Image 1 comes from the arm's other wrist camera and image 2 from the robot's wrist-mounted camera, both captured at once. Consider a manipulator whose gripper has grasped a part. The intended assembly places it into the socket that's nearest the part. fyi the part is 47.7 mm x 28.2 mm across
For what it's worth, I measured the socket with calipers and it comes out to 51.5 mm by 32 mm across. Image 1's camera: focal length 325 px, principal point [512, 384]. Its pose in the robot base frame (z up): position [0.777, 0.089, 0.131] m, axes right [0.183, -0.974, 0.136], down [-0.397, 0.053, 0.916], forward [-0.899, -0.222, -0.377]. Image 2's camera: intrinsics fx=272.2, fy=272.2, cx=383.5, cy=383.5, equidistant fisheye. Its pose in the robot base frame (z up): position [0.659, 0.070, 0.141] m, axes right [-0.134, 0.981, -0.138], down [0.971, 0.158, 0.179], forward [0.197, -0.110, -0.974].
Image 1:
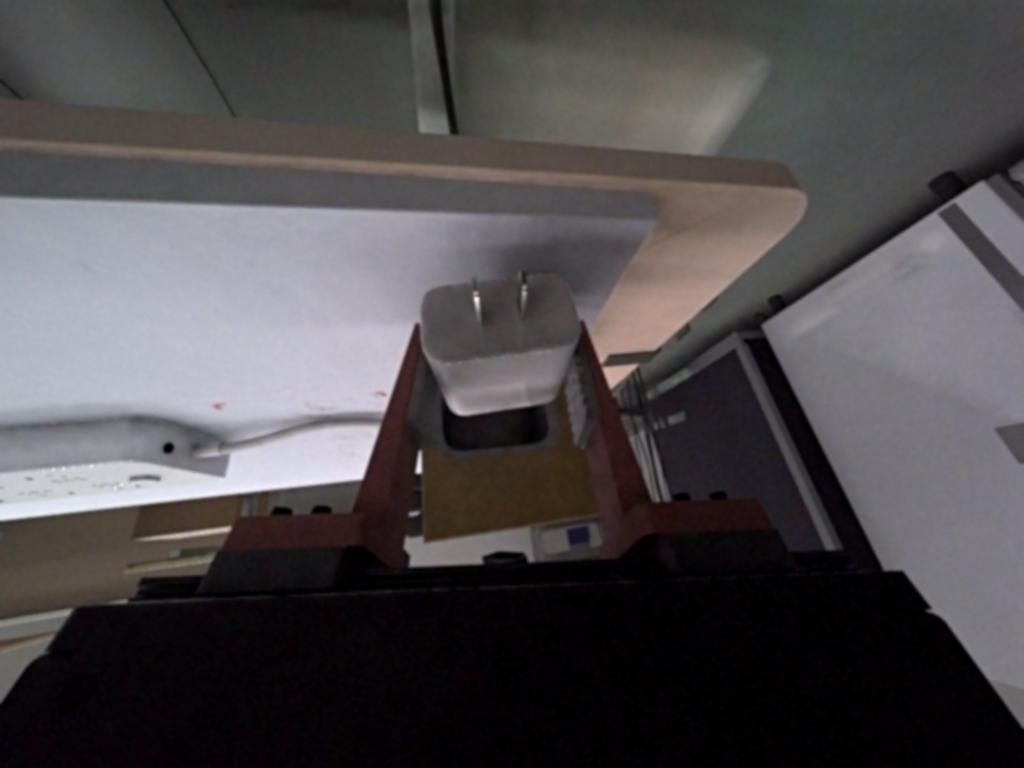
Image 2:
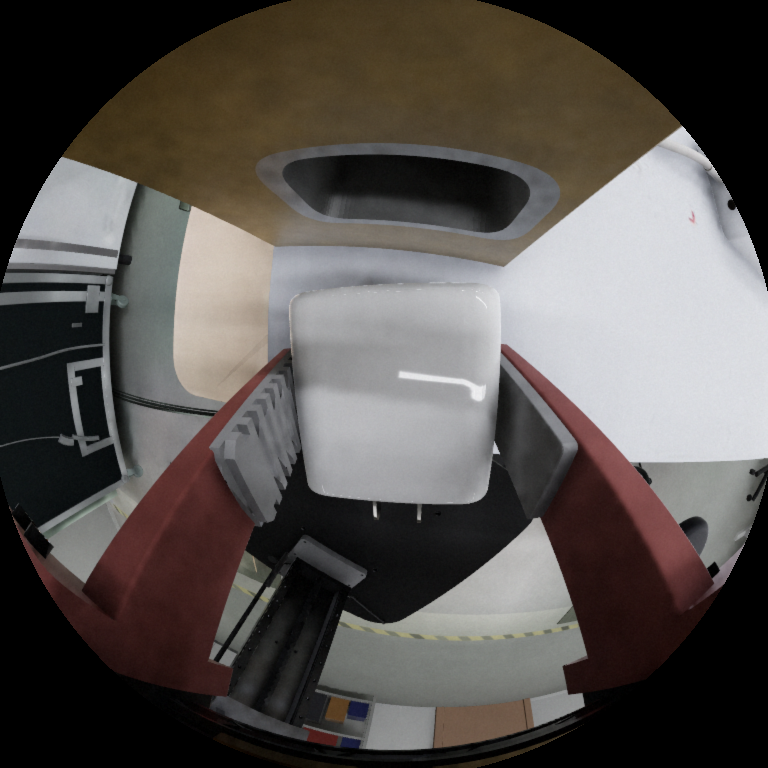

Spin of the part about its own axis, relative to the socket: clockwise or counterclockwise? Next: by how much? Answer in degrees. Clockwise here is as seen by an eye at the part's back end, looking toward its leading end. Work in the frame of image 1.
Counterclockwise, 1.4°
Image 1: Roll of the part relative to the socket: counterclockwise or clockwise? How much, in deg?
Counterclockwise, 1.4°
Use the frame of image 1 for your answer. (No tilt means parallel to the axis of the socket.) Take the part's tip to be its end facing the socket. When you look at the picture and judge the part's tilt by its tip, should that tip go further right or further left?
The tip should go further left.
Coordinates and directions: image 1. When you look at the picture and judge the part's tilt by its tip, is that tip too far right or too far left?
The tip is too far right.
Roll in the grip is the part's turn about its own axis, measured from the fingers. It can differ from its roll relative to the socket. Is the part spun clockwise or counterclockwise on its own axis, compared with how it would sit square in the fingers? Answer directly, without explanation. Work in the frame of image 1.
Counterclockwise
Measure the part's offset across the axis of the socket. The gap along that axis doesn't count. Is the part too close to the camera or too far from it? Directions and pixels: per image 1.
Too far
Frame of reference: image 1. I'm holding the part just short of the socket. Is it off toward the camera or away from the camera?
It's off away from the camera.
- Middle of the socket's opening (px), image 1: [495, 414]
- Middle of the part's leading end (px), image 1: [501, 381]
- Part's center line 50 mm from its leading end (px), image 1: [499, 310]
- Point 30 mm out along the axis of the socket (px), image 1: [506, 391]
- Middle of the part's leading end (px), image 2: [394, 290]
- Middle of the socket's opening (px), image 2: [404, 195]
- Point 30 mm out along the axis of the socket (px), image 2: [386, 323]
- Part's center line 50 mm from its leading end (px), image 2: [398, 478]
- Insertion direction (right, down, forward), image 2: [0.13, -0.97, -0.20]
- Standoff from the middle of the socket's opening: 21.7 mm
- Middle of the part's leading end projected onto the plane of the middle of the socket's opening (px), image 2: [405, 210]
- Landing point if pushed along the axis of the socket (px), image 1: [494, 398]
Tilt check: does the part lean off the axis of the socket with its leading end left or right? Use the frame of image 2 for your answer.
Left
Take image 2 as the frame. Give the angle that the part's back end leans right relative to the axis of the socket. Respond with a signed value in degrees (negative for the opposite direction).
9.5
